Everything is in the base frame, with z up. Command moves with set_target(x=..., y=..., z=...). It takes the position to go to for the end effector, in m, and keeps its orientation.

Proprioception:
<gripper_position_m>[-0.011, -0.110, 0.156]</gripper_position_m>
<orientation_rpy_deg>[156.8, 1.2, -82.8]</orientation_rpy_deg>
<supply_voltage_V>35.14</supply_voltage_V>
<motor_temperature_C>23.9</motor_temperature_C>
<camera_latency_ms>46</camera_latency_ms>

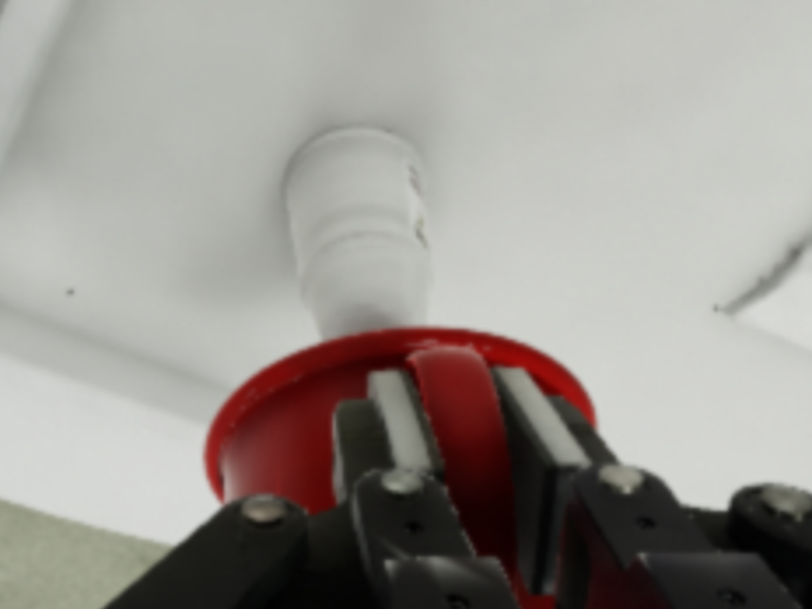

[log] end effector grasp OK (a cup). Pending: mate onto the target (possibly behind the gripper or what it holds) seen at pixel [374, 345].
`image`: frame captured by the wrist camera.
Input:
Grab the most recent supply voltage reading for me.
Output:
35.14 V

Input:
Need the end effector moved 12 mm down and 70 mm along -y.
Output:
set_target(x=-0.011, y=-0.180, z=0.144)
